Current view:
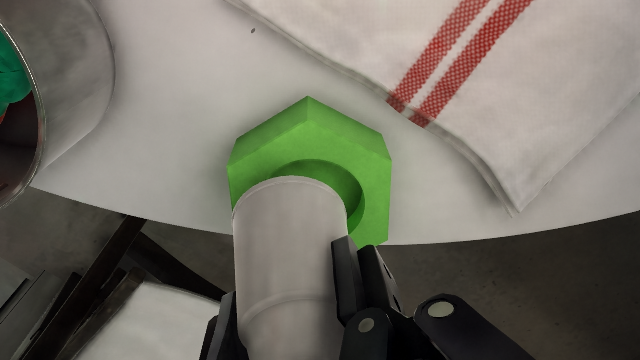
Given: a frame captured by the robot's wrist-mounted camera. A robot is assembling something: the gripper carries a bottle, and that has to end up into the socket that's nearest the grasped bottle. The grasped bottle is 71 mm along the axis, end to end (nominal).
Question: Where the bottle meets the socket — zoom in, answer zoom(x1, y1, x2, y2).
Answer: zoom(170, 40, 490, 360)
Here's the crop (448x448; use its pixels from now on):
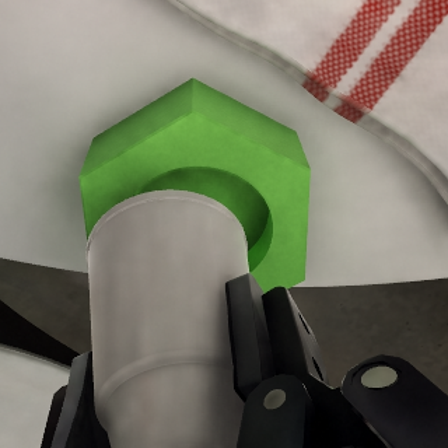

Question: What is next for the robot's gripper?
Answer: Tilt the bottle's tail end 5° left and 7° towards the camera, pivoting on its leading end. Shift the bottle 8.8 mm right and 3.3 mm away from the camera. Then guide it straight in.
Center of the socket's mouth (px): (197, 231)
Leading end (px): (167, 252)
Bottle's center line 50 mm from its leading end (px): (177, 392)
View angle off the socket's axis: 30°
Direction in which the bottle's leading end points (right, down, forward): [-0.10, -0.56, 0.82]
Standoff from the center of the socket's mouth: 17.7 mm
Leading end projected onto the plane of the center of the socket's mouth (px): (169, 221)
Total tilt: 8°
